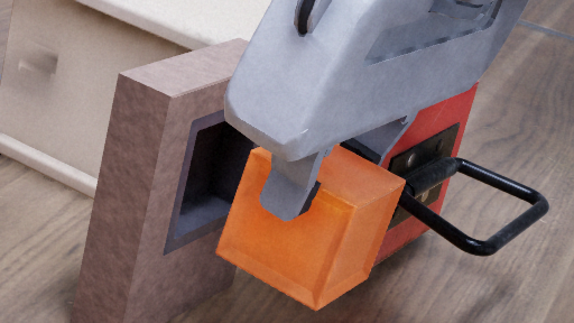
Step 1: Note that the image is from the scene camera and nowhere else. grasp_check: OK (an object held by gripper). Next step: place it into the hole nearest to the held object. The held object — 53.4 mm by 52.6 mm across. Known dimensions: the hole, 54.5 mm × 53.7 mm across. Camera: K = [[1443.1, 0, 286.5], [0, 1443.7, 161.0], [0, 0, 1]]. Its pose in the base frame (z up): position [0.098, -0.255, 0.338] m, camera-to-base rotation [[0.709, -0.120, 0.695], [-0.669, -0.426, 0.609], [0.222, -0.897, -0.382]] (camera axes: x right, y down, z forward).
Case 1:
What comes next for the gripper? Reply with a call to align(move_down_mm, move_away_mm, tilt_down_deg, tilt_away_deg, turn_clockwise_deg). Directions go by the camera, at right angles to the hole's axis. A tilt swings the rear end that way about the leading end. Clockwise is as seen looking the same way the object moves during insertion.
align(0.8, 0.7, -3, -4, -3)

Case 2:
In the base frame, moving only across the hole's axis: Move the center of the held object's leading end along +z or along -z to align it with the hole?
-z

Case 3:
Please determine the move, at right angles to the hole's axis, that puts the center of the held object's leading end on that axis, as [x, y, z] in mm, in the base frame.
[0.2, 0.1, -1.0]

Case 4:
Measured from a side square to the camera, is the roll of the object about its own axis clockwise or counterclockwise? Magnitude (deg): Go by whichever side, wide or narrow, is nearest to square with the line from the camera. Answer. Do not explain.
counterclockwise, 24°

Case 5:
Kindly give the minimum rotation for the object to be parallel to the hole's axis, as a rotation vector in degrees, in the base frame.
[-4, -1, -2]
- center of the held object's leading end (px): x=261, y=189
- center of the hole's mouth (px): x=219, y=171
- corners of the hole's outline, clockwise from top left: x=197, y=131, x=262, y=106, x=238, y=208, x=173, y=239
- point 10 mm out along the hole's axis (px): x=236, y=180
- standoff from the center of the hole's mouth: 23 mm
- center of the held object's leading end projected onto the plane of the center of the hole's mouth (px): x=219, y=169
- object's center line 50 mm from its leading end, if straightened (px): x=355, y=233
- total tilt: 5°
